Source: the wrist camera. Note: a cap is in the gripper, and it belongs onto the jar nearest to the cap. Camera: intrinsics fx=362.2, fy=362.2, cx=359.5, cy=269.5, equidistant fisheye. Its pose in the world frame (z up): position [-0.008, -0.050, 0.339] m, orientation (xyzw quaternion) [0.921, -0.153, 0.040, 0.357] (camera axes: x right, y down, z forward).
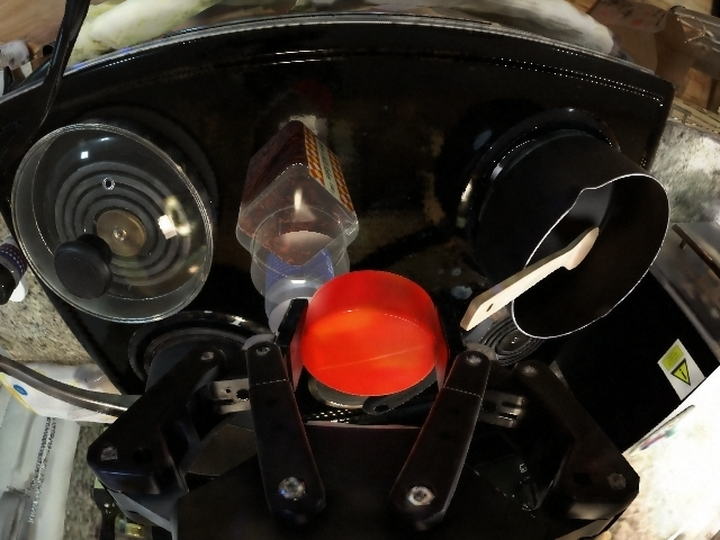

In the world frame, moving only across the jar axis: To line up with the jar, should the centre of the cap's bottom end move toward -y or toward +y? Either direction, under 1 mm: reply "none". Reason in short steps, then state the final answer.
Move to the right ≈ -28.4 mm, along [0.98, -0.18, 0.00]
Move away from the viewer ≈ -2.8 mm, along [-0.18, -0.98, 0.00]
y: -28.4 × -0.18 + -2.8 × -0.98 = 7.9 mm
=> +y
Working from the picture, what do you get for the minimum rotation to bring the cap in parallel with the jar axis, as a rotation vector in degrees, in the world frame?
[8, 12, 0]
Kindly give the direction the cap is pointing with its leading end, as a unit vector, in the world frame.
[0.22, -0.13, -0.97]
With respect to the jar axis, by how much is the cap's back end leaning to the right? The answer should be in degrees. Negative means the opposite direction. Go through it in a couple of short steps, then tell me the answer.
Leading end at (371, 319)
20 mm back along its center line: (369, 354)
If it were straight, that would be at (381, 356)
The difference has a component of 11.8 px to the left
At about 2.49 px/mm, that's 11.8 / 2.49 = 4.7 mm
Its back end leans asin(4.7 / 20) = 14° that way, so its leading end points to the right
=> -14
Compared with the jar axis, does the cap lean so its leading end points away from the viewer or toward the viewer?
Away
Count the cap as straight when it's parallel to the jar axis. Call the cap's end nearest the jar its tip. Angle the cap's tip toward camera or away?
toward
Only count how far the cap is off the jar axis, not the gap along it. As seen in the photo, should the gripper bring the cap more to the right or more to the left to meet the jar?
It should bring it more to the left.
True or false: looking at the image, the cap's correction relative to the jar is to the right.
False
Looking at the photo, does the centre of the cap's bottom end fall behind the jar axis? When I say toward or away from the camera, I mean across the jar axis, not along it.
Yes
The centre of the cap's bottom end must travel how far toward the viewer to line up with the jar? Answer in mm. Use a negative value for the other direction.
2.8
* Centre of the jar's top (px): (300, 272)
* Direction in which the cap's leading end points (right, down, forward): [0.06, -0.60, 0.80]
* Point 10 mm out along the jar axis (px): (301, 286)
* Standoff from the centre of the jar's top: 36.6 mm
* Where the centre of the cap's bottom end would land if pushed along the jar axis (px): (356, 266)
